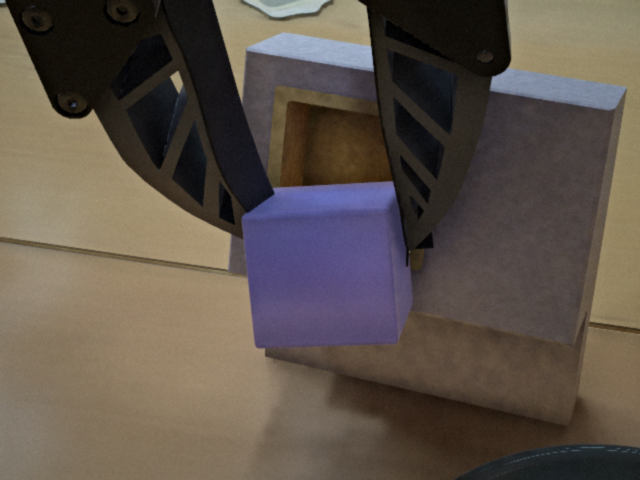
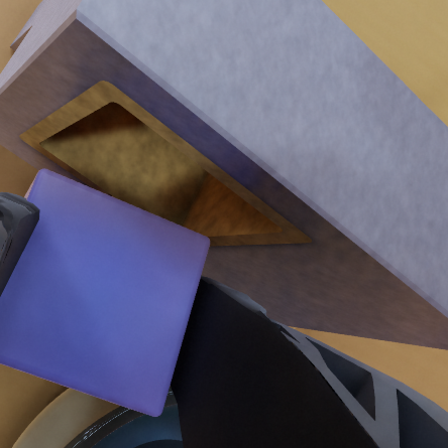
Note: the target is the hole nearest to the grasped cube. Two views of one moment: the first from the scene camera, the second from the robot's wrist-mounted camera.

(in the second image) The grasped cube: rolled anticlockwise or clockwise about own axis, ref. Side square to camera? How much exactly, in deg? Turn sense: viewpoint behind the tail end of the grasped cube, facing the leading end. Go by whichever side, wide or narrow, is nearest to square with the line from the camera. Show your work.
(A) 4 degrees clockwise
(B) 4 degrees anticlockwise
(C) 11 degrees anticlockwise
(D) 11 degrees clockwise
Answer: Across its leading end, its midline runs from (28, 188) to (179, 251)
Square to the camera, that would run from (27, 193) to (184, 248)
So it's rolled about 11° clockwise
Answer: D
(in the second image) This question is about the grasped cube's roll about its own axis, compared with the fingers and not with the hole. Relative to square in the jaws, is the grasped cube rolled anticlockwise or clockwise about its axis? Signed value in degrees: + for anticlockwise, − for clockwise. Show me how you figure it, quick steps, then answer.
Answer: Across its leading end, its midline runs from (28, 188) to (179, 251)
Square in the fingers, that would run from (27, 189) to (180, 250)
So it's rolled about 1° clockwise
Answer: -1
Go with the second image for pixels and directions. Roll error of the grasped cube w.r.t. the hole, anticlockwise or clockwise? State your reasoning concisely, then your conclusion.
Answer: Across its leading end, its midline runs from (28, 188) to (179, 251)
Matched to the hole, that would run from (32, 184) to (171, 253)
So it's rolled about 12° anticlockwise
Answer: Anticlockwise
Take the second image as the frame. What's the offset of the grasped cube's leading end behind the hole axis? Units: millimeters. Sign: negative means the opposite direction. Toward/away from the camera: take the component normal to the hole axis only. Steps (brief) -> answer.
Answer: The second image: leading end at (106, 220), hole at (150, 183)
The first image: leading end at (342, 246), hole at (348, 178)
Let g be the gap along the axis, d the offset away from the second image's camera, and s the offset to the right in the second image
s ≈ -3.7 mm
In the second image it looks 9.5 mm out along the axis: 0.93 g + 0.36 d + 0.01 s = 9.5
In the first image it looks 10.6 mm across the axis (down is positive): 0.89 d + 0.45 s = 10.6
Solving: g = 4.9 mm, d = 13.8 mm
Answer: 13.8
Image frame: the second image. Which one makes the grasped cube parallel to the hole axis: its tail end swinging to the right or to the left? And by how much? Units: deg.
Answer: 9 degrees left
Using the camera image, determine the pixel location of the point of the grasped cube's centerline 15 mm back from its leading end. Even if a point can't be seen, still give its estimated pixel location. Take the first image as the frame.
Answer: (330, 263)
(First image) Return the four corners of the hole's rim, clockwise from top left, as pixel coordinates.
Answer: (287, 99), (426, 124), (409, 256), (275, 229)
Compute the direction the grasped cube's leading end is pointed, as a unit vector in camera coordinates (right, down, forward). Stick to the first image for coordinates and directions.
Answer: [0.18, -0.24, 0.96]
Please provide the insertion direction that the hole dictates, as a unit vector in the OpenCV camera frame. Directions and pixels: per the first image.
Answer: [0.31, -0.28, 0.91]
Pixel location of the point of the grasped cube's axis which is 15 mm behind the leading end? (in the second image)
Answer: (77, 300)
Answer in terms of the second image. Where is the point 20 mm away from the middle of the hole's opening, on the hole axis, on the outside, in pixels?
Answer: (91, 296)
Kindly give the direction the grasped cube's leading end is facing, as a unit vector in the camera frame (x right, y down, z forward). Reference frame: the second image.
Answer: [0.31, -0.89, 0.32]
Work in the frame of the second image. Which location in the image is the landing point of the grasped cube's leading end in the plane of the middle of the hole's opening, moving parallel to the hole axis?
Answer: (118, 197)
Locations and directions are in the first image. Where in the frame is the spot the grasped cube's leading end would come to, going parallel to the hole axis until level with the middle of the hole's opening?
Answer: (348, 239)
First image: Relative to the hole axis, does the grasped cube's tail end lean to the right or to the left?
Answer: Right
